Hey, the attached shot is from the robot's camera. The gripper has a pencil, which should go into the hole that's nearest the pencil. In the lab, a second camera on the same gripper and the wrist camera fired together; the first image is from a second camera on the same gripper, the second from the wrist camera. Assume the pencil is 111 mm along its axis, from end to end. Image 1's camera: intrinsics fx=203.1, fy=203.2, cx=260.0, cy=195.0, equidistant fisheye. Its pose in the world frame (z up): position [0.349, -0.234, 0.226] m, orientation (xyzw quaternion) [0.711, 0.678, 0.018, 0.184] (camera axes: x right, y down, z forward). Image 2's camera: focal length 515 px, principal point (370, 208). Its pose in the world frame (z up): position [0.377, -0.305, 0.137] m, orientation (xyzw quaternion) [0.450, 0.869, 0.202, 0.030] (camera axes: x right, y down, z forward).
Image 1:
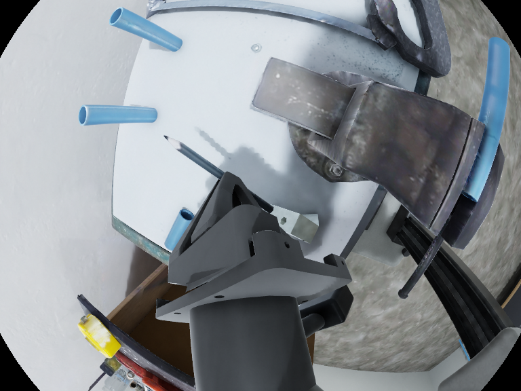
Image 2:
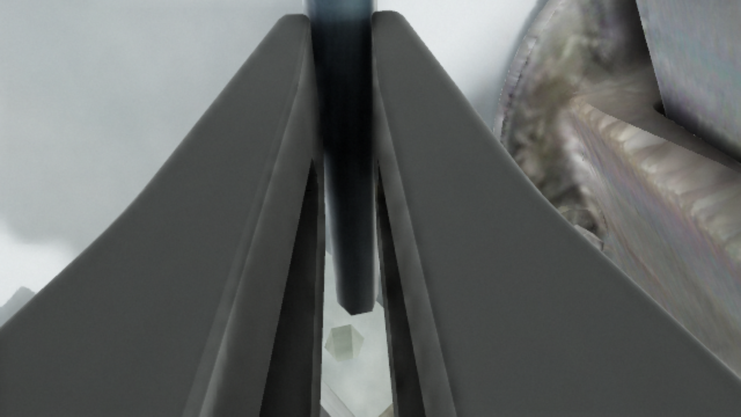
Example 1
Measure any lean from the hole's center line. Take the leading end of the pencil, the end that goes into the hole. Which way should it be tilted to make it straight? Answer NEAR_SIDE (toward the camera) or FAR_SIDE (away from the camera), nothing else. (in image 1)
FAR_SIDE

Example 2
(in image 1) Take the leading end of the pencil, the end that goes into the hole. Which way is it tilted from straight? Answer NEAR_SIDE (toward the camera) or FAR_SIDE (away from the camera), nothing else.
NEAR_SIDE

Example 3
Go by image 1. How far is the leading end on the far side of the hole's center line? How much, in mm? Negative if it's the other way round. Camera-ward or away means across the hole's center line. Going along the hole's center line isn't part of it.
-1.4

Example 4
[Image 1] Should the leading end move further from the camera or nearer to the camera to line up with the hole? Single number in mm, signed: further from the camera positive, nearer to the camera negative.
+1.4

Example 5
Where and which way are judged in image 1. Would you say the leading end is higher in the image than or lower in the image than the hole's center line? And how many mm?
Higher, 3.0 mm

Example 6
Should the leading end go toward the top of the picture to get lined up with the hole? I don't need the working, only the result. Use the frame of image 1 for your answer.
No
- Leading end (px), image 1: (271, 209)
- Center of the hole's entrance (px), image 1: (283, 220)
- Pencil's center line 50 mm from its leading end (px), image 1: (226, 179)
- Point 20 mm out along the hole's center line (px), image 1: (269, 212)
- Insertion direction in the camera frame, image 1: [0.71, 0.44, 0.55]
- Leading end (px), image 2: (357, 298)
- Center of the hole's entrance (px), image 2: (344, 342)
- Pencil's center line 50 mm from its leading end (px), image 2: (343, 55)
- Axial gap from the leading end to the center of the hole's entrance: 20.9 mm
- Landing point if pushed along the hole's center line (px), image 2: (359, 339)
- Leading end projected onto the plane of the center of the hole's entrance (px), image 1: (285, 218)

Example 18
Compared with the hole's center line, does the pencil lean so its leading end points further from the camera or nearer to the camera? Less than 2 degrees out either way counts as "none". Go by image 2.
Nearer
